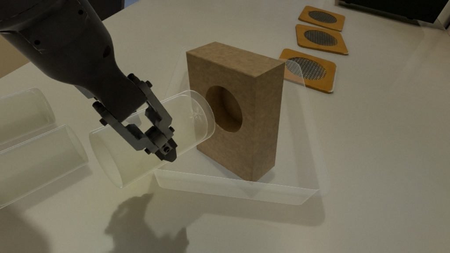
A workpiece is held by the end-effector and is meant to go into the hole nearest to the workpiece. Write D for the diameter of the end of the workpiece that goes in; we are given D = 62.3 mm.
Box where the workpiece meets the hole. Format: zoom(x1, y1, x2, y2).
zoom(90, 0, 320, 230)
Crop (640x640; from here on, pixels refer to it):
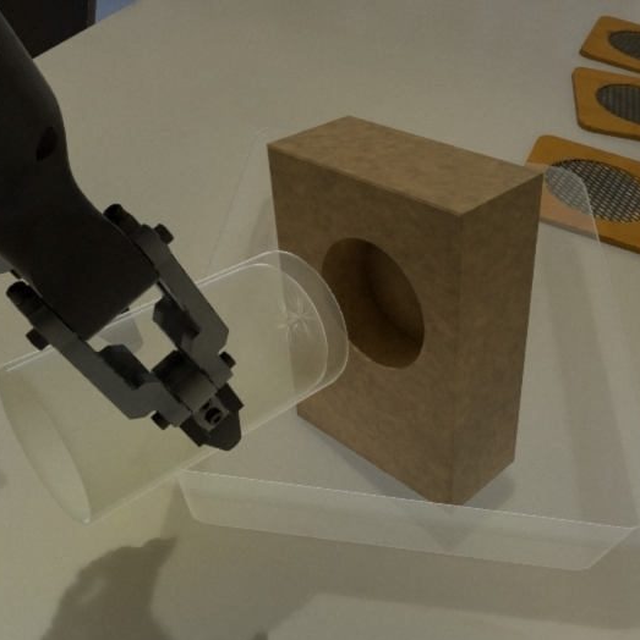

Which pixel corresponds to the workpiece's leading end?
(303, 316)

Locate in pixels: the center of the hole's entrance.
(370, 305)

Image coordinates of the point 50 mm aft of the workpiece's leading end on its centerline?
(206, 365)

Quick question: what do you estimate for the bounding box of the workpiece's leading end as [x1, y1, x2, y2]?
[259, 250, 350, 378]

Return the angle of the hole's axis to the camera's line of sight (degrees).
53°

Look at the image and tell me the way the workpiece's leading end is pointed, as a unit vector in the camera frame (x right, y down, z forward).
[0.70, -0.41, 0.58]

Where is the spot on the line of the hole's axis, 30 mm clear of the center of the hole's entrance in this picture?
(322, 332)

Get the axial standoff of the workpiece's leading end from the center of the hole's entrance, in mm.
36.5 mm

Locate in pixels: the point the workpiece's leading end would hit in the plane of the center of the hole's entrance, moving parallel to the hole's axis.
(362, 284)

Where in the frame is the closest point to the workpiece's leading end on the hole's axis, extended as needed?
(311, 338)

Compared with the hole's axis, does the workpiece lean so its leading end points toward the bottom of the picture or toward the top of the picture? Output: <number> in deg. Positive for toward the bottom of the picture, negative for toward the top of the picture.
1

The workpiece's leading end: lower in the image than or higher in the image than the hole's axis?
Higher

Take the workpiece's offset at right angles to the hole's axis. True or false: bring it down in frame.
True

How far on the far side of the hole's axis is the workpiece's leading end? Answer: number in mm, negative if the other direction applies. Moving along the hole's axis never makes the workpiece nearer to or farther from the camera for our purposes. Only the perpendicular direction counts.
-2.9
